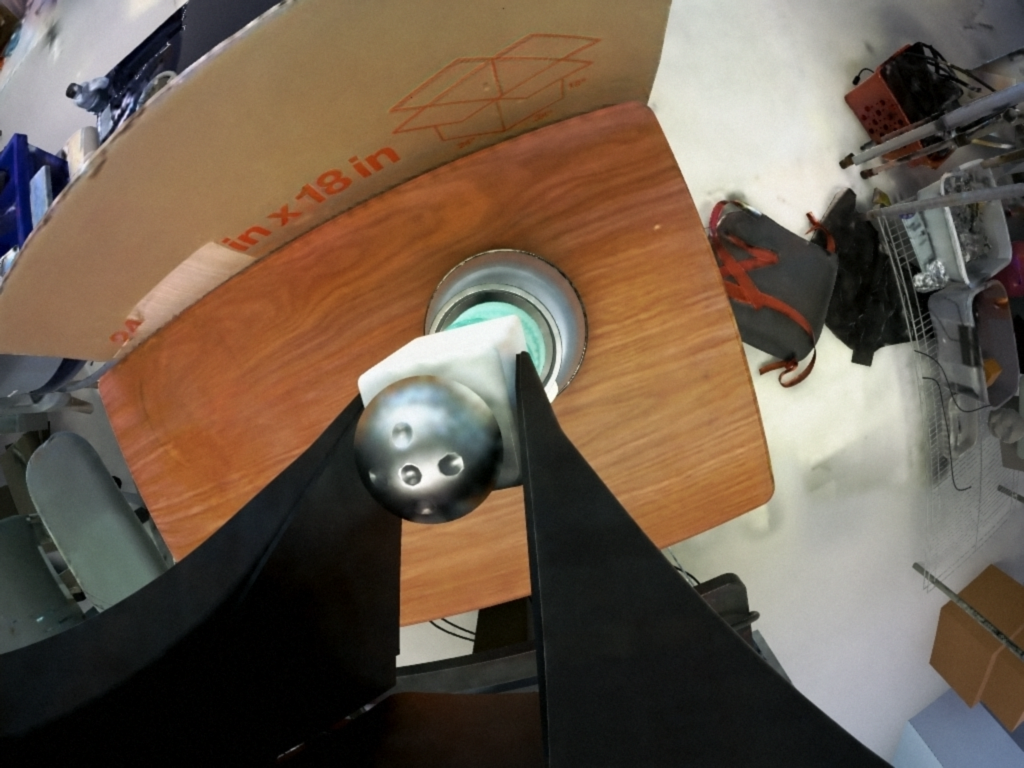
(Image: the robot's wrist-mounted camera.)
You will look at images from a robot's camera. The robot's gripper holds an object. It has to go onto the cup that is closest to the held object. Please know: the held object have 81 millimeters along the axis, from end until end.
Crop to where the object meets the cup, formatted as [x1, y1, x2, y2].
[370, 280, 600, 510]
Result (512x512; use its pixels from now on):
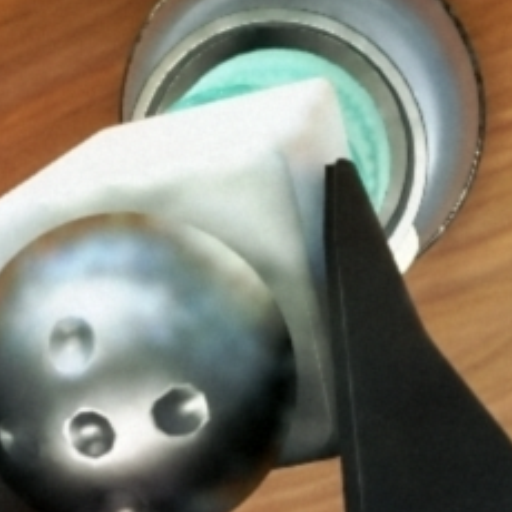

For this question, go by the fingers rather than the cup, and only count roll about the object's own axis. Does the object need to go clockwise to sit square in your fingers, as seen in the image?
Yes

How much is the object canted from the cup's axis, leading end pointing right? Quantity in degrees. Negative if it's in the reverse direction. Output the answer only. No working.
1

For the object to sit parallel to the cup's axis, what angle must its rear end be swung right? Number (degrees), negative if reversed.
1
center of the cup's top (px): (241, 213)
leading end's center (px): (240, 219)
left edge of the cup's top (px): (117, 213)
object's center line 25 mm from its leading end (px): (214, 257)
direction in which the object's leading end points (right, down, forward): [0.05, -0.19, 0.98]
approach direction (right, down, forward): [0.04, -0.18, 0.98]
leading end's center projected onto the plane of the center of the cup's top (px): (244, 214)
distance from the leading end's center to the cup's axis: 0.4 mm
